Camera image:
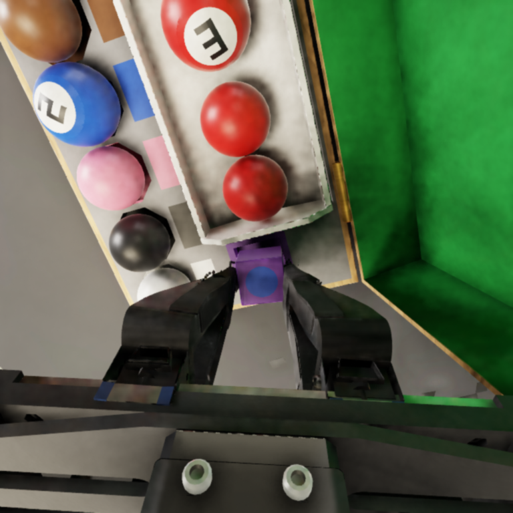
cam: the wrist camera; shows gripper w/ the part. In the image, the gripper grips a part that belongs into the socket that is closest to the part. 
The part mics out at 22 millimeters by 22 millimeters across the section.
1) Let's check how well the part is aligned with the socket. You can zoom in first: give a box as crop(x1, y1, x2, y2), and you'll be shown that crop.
crop(210, 220, 320, 330)
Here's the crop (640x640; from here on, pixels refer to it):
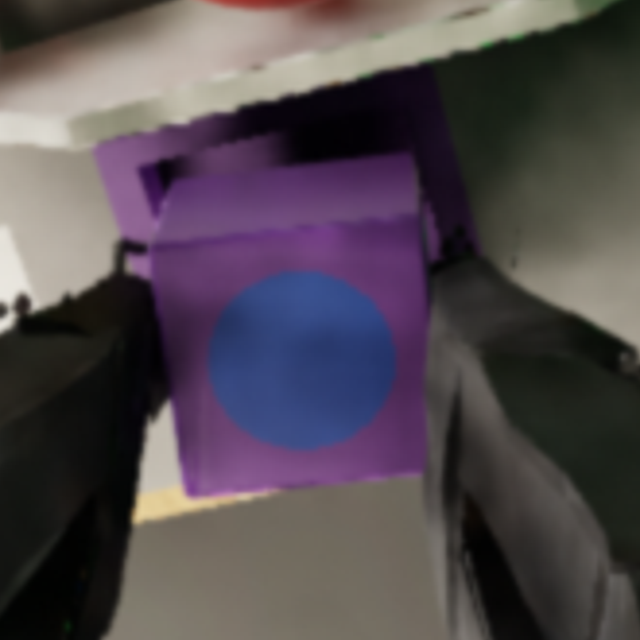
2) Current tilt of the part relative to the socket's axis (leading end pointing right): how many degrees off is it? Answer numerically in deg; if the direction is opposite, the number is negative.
0
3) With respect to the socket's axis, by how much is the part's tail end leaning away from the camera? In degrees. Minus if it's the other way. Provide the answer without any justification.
-8
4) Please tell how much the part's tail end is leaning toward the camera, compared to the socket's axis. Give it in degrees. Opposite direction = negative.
8
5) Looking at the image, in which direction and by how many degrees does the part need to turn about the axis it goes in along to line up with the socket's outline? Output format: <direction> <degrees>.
counterclockwise 7
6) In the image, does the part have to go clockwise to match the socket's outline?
No.
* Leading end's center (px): (306, 282)
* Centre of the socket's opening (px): (304, 256)
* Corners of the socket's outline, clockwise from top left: (135, 165), (405, 102), (467, 343), (209, 399)
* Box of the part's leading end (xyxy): [168, 150, 440, 408]
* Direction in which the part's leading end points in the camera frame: [0.03, -0.25, 0.97]
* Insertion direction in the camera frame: [0.05, -0.39, 0.92]
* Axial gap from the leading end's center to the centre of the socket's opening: 5.7 mm
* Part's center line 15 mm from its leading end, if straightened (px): (300, 358)
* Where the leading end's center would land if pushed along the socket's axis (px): (307, 256)
